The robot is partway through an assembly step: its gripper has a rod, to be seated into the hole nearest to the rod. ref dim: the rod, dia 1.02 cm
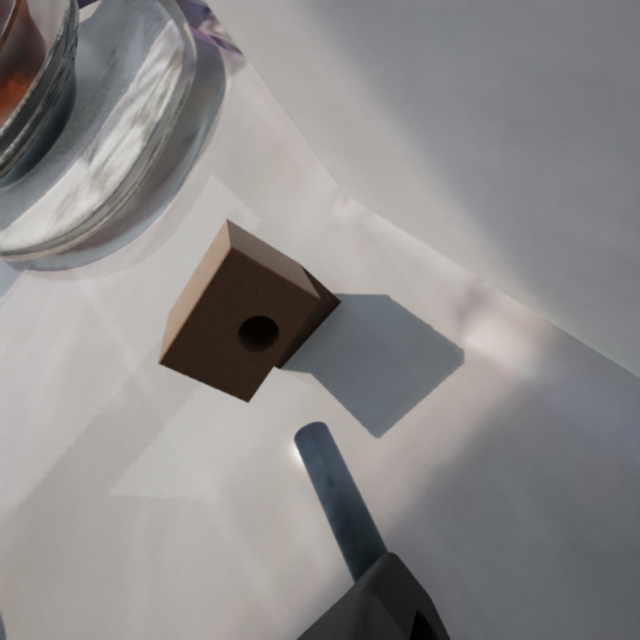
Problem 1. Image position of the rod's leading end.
(309, 430)
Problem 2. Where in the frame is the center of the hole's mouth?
(258, 334)
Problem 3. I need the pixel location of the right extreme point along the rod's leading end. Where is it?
(326, 423)
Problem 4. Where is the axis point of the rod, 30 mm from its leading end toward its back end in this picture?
(357, 535)
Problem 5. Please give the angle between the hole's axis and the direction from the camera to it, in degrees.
26°
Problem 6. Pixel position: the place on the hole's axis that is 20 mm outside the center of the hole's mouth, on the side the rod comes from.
(266, 368)
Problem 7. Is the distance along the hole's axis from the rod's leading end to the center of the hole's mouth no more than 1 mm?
no
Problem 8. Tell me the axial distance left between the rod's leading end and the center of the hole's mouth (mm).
19 mm
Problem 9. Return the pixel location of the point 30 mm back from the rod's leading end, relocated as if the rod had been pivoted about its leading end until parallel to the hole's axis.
(335, 514)
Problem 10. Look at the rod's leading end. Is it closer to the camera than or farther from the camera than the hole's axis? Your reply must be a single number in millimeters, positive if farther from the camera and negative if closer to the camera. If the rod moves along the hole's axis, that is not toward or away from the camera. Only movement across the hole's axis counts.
+24
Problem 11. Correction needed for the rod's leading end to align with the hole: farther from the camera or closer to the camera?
closer
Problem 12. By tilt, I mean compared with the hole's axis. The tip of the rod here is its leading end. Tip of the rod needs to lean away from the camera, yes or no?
Yes
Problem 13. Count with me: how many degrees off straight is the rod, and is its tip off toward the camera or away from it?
25 degrees, toward the camera.
